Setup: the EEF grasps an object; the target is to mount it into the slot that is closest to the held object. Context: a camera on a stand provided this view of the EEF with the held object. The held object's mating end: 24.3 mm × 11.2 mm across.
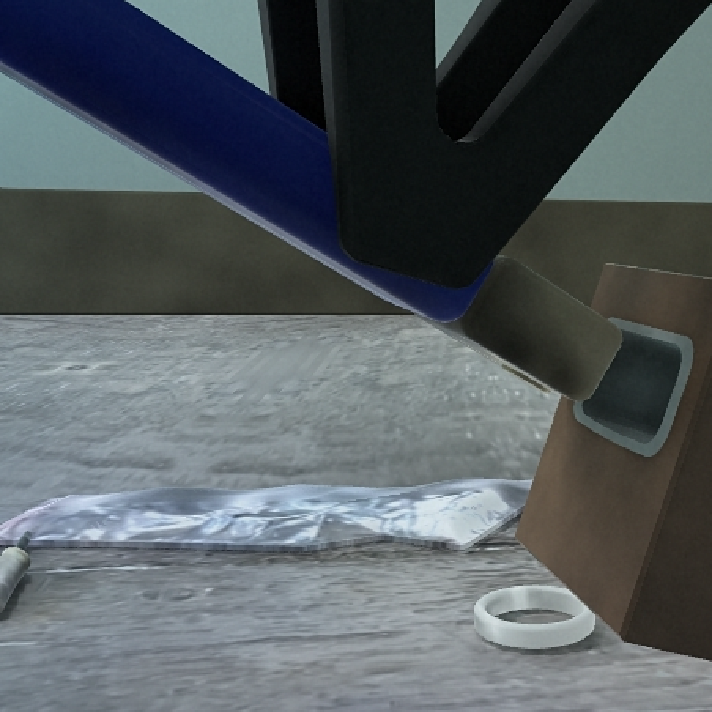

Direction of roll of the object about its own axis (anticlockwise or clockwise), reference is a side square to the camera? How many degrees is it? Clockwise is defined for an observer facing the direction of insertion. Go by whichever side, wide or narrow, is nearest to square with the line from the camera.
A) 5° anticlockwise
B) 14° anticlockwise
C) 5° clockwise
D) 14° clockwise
A

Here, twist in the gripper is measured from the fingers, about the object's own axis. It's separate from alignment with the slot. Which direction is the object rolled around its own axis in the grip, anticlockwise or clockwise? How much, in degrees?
1° anticlockwise

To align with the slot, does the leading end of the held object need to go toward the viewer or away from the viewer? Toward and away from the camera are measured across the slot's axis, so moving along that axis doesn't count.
Toward

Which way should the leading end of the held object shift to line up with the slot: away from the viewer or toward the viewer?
Toward

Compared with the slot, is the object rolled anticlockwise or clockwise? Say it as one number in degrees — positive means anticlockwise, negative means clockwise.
+1

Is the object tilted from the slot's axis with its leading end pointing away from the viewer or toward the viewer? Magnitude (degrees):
6° away

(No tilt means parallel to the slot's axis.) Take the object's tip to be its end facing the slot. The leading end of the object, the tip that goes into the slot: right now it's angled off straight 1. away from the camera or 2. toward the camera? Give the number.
1

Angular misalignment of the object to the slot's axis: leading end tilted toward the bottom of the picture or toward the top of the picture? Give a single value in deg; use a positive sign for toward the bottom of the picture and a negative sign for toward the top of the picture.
+12

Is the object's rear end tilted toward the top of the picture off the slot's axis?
Yes
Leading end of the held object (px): (570, 359)
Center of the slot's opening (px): (627, 382)
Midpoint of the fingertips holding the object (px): (373, 262)
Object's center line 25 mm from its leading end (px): (408, 258)
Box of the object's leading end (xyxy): [521, 314, 627, 405]
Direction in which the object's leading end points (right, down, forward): [0.75, 0.47, 0.47]
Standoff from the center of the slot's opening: 4.9 mm
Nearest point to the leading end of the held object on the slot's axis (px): (592, 371)
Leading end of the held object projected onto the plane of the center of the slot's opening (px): (603, 369)
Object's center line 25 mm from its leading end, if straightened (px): (383, 299)
